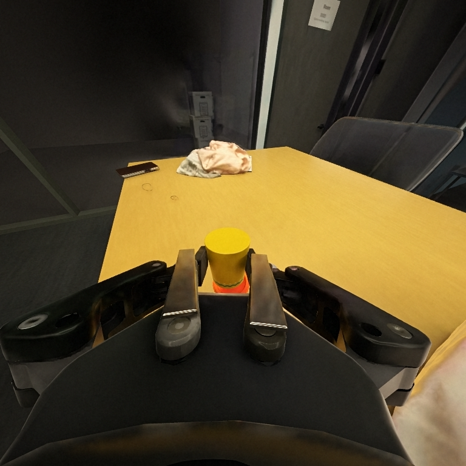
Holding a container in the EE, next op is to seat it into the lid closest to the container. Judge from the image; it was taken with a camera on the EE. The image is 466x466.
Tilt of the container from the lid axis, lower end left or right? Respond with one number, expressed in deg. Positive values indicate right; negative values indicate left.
1

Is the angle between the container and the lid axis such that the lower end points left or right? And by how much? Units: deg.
1° right

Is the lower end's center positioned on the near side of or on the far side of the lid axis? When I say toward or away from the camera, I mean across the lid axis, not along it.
near side

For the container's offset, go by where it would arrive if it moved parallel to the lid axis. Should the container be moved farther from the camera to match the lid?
Yes

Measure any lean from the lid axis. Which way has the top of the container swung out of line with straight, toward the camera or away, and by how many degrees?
Away from the camera, 11°

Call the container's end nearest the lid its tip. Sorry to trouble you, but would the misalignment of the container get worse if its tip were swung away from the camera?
No

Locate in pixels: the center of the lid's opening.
[231, 280]

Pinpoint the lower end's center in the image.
[228, 275]

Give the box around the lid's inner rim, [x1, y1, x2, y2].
[216, 267, 245, 294]

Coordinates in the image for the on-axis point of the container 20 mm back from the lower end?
[228, 262]

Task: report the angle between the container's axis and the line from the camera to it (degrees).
41

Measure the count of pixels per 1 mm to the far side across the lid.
0.7

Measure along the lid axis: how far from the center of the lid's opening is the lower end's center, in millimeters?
Can't tell exactly from this far: probably 25 to 46 mm. A closer look would help.

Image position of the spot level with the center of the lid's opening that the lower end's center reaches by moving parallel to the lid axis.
[228, 289]

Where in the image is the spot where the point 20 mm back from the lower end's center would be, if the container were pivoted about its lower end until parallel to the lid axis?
[228, 265]
